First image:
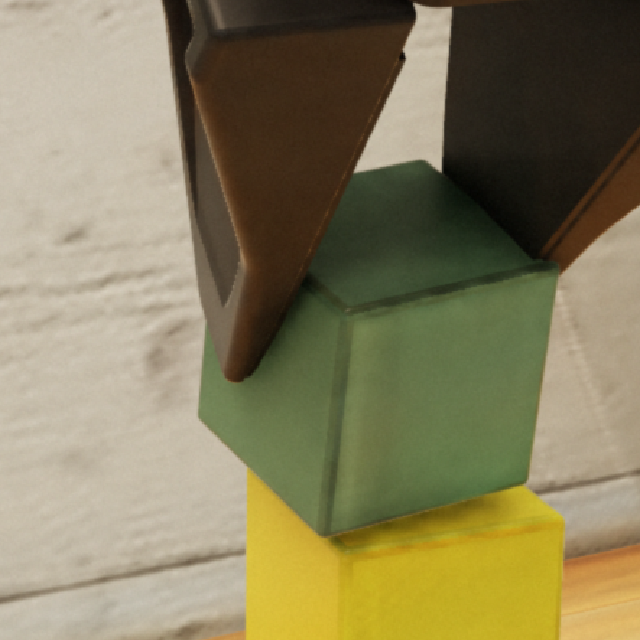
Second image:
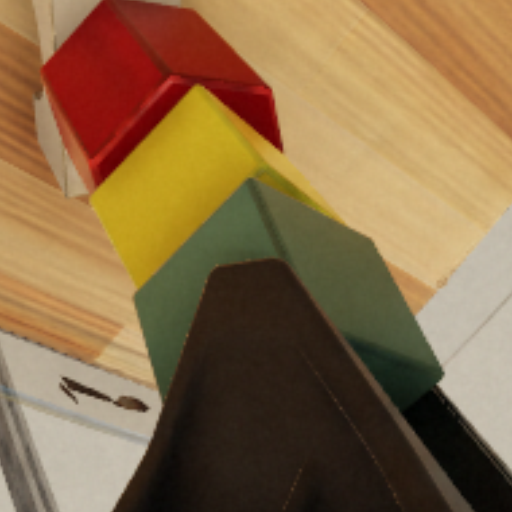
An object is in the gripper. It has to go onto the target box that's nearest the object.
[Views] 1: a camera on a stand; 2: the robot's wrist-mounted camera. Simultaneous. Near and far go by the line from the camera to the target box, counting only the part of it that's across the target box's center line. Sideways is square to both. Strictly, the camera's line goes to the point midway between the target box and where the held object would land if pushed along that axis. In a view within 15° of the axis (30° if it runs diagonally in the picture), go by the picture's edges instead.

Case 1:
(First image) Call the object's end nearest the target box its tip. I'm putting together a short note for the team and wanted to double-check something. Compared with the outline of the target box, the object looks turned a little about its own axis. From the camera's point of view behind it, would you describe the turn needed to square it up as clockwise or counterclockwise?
Clockwise

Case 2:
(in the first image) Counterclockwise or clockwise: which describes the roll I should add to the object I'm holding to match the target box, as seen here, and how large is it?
Clockwise, 9°.

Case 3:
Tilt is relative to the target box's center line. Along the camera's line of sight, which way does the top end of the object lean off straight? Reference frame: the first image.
Toward the camera

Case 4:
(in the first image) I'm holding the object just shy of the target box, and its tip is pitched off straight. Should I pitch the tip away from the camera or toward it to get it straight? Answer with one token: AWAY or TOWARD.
TOWARD

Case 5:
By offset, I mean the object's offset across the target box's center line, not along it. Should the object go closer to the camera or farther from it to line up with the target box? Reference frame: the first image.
Farther

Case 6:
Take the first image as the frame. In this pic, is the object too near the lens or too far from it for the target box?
Too near

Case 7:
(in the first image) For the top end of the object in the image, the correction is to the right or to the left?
left

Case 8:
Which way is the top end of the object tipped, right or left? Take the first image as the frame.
It's tipped right.
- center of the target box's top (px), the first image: [405, 486]
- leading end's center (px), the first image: [360, 453]
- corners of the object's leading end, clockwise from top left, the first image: [193, 419], [397, 370], [531, 487], [320, 544]
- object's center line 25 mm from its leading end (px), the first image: [382, 268]
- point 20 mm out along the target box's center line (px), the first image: [409, 328]
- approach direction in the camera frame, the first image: [0.00, 0.94, 0.35]
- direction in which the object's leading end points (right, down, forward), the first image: [-0.08, 0.86, 0.50]
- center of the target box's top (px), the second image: [255, 268]
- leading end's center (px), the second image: [253, 266]
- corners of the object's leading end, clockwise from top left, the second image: [248, 171], [373, 236], [258, 343], [128, 295]
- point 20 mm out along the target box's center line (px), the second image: [311, 345]
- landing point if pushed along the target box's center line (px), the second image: [242, 249]
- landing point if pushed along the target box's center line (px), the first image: [360, 488]
